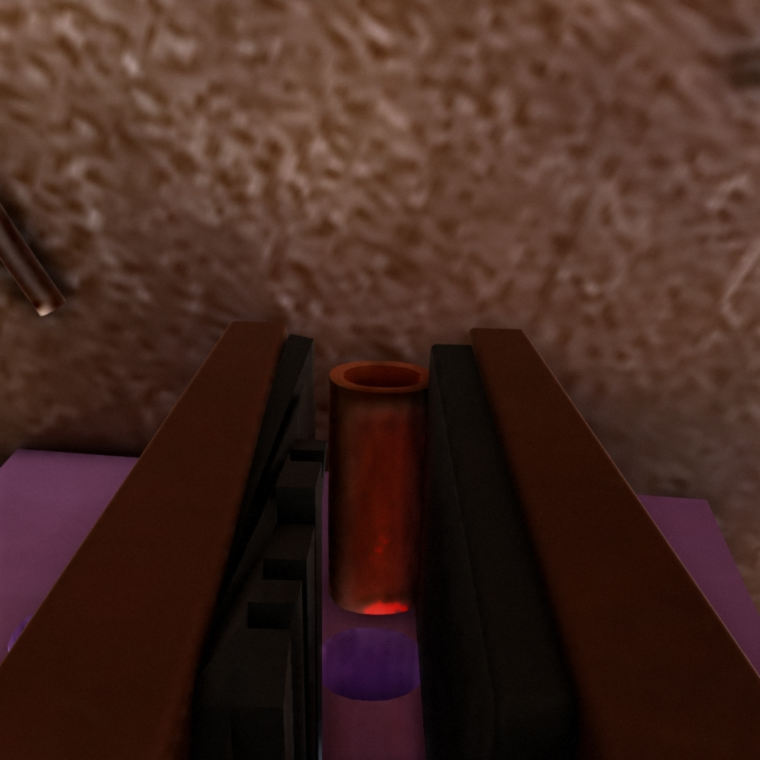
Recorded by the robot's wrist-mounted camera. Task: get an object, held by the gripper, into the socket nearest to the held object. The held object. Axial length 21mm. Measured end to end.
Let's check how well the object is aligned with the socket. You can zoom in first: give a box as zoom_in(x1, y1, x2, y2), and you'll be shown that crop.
zoom_in(240, 300, 700, 760)
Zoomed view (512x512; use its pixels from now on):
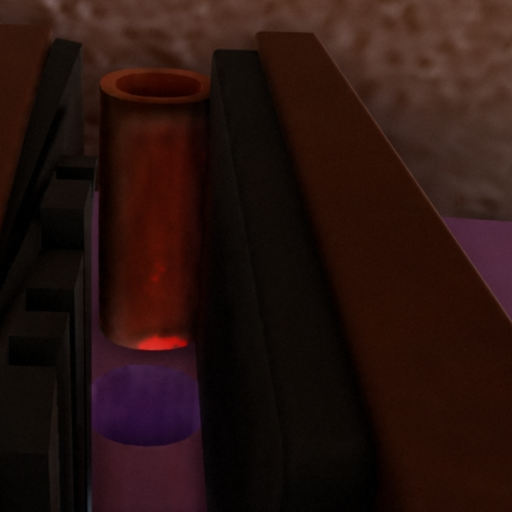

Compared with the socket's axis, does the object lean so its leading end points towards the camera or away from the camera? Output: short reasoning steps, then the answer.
Leading end at (151, 322)
20 mm back along its center line: (158, 92)
If it were straight, that would be at (158, 107)
The difference has a component of 16.0 px away from the camera
At about 6.77 px/mm, that's 16.0 / 6.77 = 2.4 mm
Its tail end leans asin(2.4 / 20) = 7° that way, so its leading end points towards the camera
Answer: towards

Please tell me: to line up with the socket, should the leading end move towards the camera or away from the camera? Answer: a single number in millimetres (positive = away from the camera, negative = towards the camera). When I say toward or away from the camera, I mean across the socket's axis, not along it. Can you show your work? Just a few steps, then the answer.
Leading end at (151, 322), socket at (145, 403)
Gap along the axis ≈ 9.3 mm
Pushed straight in, it lands at (149, 404)
Its miss has a component of 0.5 px towards the camera
Scale that way ≈ 9.17 px/mm
Offset = 0.5 / 9.17 = 0.1 mm
Answer: 0.1
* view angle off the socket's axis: 42 deg
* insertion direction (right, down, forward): [-0.03, 0.88, 0.47]
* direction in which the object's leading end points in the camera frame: [-0.03, 0.93, 0.37]
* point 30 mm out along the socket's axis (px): (154, 97)
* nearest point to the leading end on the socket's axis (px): (148, 321)
